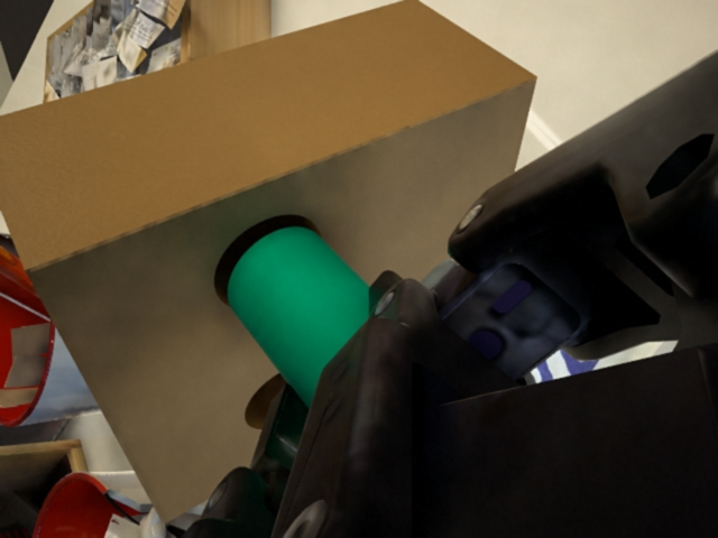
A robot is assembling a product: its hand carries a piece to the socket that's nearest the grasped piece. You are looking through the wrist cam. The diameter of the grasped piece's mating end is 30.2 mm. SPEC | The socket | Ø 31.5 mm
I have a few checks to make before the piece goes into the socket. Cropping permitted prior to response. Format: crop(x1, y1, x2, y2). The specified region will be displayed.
crop(120, 150, 380, 410)
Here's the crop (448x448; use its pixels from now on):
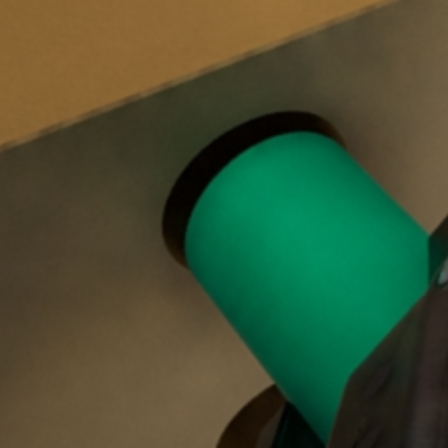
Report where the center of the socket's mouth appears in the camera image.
(258, 196)
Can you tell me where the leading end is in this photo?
(270, 214)
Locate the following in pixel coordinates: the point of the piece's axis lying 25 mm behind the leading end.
(362, 315)
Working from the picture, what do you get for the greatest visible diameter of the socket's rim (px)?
208 px
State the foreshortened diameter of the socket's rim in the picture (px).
133 px
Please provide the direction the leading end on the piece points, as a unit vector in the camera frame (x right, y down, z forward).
[-0.59, -0.56, 0.58]
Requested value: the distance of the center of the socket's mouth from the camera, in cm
17.0 cm
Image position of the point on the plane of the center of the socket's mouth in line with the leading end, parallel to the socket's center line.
(263, 204)
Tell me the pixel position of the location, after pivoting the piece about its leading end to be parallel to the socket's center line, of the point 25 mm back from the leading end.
(354, 325)
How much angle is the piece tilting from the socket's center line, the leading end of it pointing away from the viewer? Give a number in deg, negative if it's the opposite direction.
1.7
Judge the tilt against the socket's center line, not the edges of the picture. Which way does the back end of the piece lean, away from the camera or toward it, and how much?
Toward the camera, 1.7 degrees.
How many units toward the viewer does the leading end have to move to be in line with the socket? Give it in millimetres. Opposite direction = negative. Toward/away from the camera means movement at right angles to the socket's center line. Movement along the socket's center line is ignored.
2.2
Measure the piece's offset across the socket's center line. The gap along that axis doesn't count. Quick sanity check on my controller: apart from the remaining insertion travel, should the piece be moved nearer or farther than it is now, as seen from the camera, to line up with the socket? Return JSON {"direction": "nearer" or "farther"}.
{"direction": "nearer"}
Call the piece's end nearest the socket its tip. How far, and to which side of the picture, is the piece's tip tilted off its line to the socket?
4.0° to the left
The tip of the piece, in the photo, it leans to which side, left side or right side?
left
